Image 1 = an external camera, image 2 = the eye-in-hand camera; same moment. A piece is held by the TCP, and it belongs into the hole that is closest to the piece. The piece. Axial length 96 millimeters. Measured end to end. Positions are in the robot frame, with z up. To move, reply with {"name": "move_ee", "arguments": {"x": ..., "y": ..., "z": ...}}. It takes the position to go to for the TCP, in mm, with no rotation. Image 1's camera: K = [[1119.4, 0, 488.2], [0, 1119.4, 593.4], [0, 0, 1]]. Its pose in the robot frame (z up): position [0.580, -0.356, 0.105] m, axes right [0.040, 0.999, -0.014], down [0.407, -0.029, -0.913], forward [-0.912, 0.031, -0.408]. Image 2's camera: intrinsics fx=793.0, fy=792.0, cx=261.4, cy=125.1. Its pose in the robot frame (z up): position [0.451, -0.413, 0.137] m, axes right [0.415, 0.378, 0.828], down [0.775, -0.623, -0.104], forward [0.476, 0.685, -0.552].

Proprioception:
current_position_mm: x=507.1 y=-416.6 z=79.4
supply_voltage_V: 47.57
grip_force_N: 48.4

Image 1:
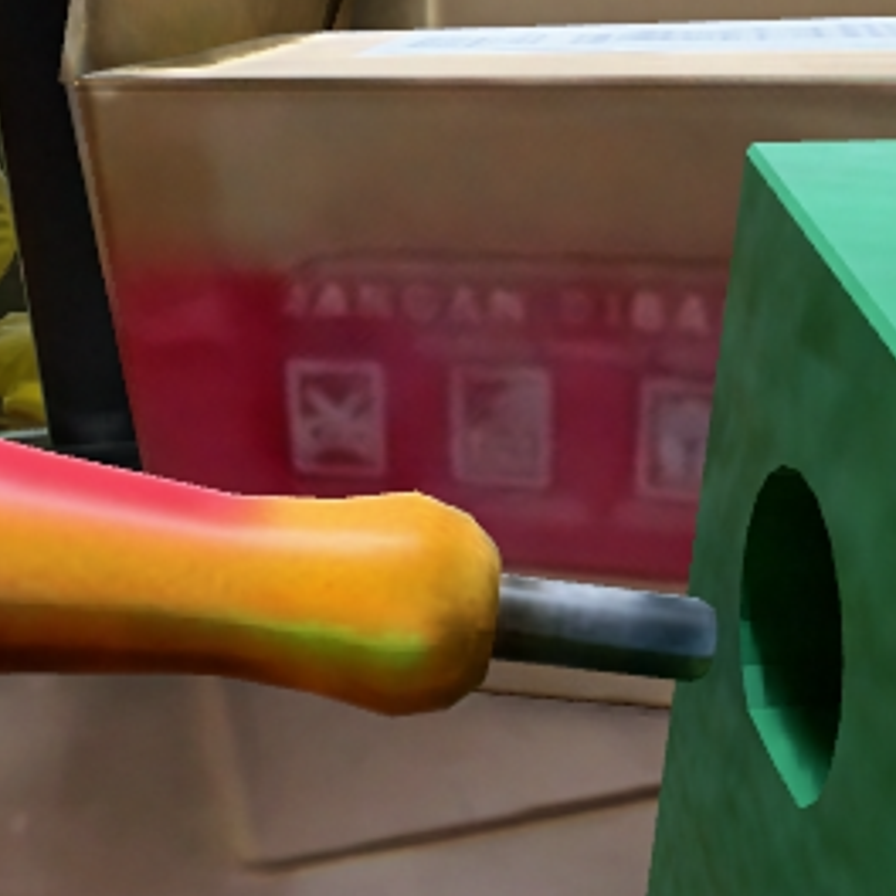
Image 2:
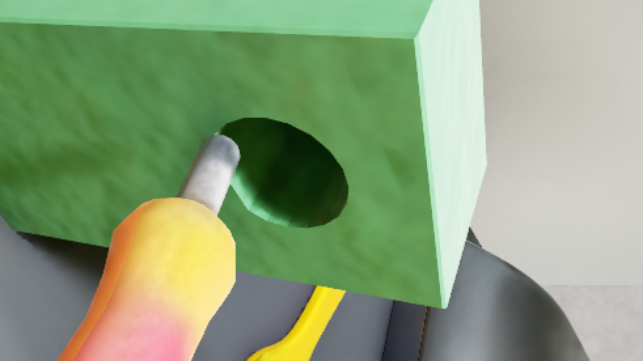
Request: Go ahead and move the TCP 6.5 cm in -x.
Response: {"name": "move_ee", "arguments": {"x": 442.1, "y": -416.6, "z": 79.4}}

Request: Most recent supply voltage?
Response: 47.57 V

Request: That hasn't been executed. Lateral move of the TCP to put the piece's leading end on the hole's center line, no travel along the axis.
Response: {"name": "move_ee", "arguments": {"x": 515.5, "y": -416.6, "z": 83.7}}
